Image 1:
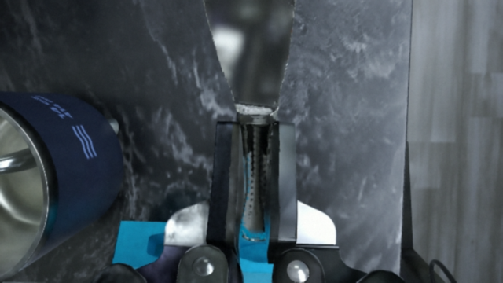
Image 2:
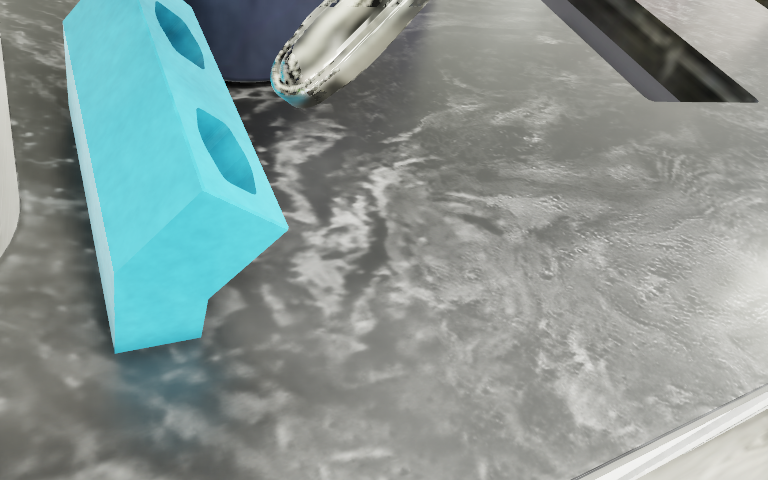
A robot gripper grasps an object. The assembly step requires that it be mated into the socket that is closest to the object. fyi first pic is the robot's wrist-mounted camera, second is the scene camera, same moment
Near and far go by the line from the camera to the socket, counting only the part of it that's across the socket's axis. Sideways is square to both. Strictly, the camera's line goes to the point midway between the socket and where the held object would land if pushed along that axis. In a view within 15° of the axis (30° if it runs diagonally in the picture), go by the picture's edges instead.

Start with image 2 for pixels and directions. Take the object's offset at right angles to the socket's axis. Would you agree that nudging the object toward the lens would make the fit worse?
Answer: No
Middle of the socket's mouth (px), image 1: [262, 248]
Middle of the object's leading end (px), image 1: [257, 235]
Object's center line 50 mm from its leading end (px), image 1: [257, 196]
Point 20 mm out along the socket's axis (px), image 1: [262, 237]
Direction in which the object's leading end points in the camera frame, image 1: [0.01, 0.51, 0.86]
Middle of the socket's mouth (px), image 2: [226, 150]
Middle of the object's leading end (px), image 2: [280, 94]
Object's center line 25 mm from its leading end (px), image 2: [360, 19]
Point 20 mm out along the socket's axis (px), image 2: [285, 93]
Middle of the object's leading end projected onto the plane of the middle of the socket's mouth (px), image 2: [227, 145]
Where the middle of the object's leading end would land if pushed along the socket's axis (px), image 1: [257, 245]

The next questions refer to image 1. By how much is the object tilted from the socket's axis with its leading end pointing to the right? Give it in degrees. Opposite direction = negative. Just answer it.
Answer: -1

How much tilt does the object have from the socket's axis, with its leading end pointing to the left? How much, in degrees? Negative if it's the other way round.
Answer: 1
